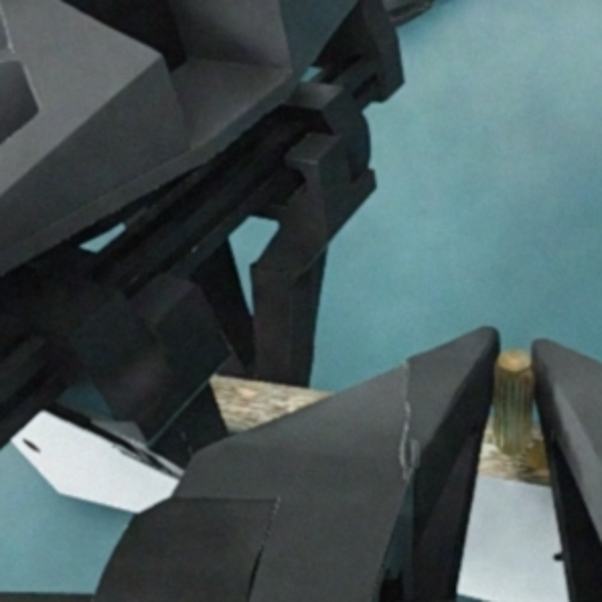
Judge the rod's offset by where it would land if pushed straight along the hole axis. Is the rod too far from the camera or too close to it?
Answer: Too far from the camera, by 3.9 mm.
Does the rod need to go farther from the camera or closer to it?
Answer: Closer to the camera, by 3.9 mm.
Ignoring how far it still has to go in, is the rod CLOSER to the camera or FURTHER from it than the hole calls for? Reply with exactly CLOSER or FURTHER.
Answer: FURTHER
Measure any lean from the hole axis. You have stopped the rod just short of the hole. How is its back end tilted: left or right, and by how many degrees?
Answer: Right, 15°
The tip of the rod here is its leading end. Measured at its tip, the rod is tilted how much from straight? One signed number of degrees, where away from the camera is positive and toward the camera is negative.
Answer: +6°
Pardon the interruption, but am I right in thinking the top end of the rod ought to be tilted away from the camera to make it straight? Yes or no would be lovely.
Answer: Yes
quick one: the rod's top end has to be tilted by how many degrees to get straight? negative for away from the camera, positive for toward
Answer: -6°
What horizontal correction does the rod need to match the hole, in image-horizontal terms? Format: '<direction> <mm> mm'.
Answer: right 5.9 mm
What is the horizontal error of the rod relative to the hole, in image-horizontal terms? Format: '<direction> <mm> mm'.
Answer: left 5.9 mm
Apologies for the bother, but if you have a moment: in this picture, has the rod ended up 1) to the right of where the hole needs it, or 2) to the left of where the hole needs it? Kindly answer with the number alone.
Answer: 2
